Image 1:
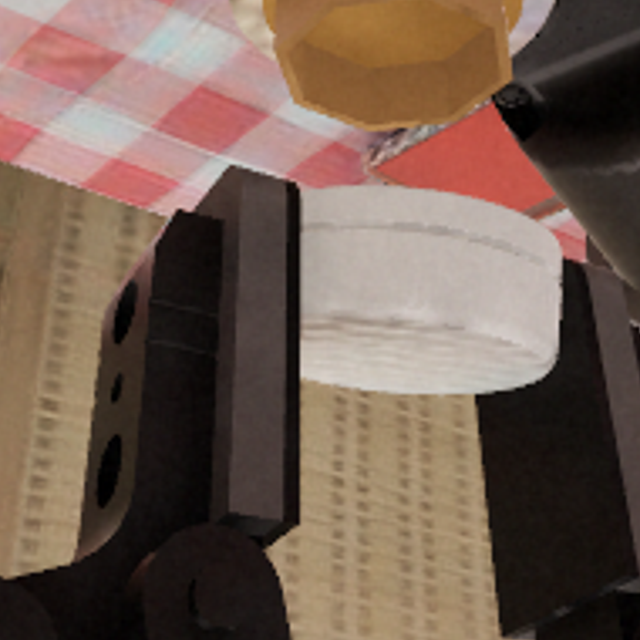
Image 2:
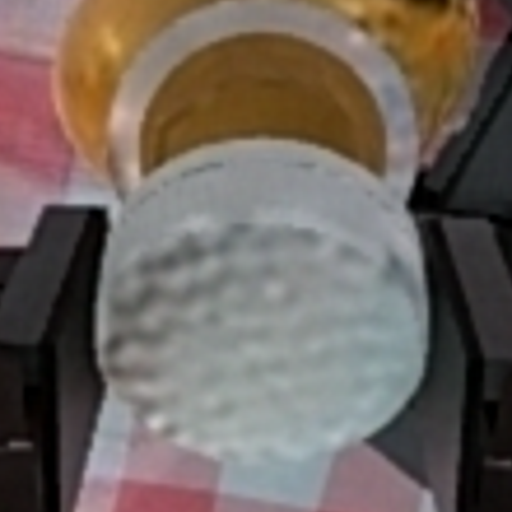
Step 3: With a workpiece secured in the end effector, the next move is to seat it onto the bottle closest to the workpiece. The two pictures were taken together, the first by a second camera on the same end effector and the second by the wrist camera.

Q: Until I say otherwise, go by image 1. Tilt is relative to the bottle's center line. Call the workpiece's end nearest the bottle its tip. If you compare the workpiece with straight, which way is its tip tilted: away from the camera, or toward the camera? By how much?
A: Toward the camera, 10 degrees
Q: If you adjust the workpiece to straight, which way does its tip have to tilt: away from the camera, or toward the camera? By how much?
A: Away from the camera, 10 degrees
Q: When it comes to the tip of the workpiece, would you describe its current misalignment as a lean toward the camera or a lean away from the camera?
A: Toward
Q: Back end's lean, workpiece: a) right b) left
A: b
